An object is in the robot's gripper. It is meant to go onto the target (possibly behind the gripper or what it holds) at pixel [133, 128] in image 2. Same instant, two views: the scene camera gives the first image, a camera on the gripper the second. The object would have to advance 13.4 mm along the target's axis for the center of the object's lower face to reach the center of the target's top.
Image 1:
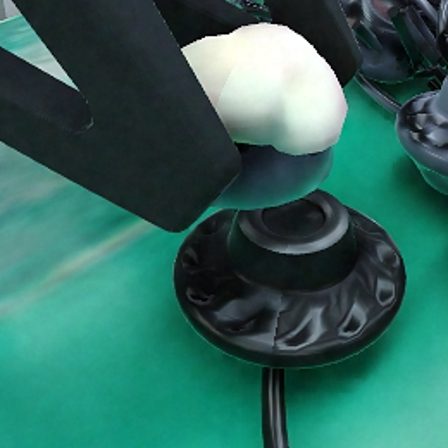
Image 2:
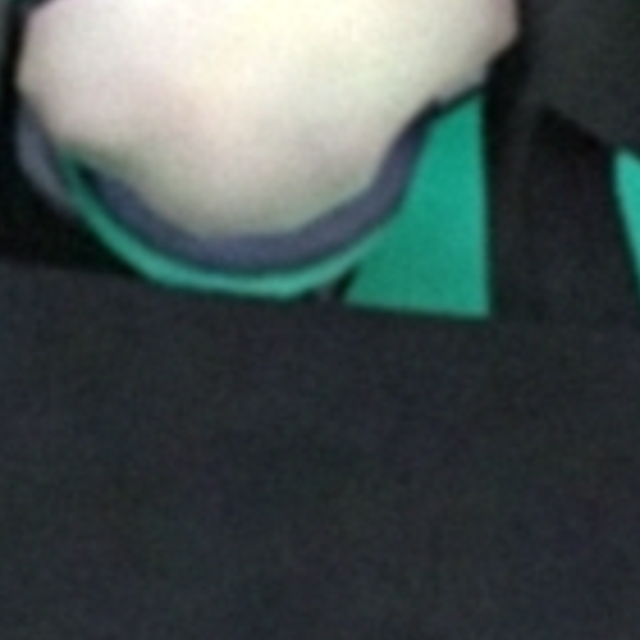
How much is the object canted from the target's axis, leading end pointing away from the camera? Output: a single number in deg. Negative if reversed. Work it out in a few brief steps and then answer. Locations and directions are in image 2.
Leading end at (239,123)
10 mm back along its center line: (254,63)
If it were straight, that would be at (254,60)
The difference has a component of 2.4 px towards the camera
At about 14.42 px/mm, that's 2.4 / 14.42 = 0.2 mm
Its upper end leans asin(0.2 / 10) = 1° that way, so its leading end points away from the camera
Answer: 1

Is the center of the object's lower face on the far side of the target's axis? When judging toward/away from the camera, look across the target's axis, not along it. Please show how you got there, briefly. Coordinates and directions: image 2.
Image 2: leading end at (239,123), target at (133,128)
Image 1: leading end at (245,156), target at (293,213)
Let g be the gap along the axis, d the offset away from image 2's camera, and s the offset to the right in image 2
s ≈ 7.5 mm
In image 2 it looks 0.9 mm out along the axis: 0.39 g + 0.92 d - 0.07 s = 0.9
In image 1 it looks 7.7 mm out along the axis: 0.79 g - 0.31 d - 0.54 s = 7.7
Solving: g = 13.3 mm, d = -4.1 mm
Answer: no

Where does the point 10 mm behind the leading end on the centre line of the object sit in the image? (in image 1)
(242,91)

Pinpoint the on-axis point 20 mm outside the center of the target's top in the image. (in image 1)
(298,101)

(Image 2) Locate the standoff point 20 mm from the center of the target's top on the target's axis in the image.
(144,9)

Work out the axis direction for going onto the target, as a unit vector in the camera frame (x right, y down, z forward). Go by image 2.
[-0.12, 0.43, 0.90]

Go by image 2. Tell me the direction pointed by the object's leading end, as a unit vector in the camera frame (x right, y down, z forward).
[-0.11, 0.41, 0.90]

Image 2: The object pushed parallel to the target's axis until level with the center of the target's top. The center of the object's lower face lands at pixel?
(223,192)

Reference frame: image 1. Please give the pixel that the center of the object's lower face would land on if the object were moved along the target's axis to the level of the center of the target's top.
(245,228)

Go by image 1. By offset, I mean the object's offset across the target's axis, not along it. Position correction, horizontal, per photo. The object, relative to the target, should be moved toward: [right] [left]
Right

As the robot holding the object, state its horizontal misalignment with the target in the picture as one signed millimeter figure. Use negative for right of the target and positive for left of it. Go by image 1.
+7.5 mm
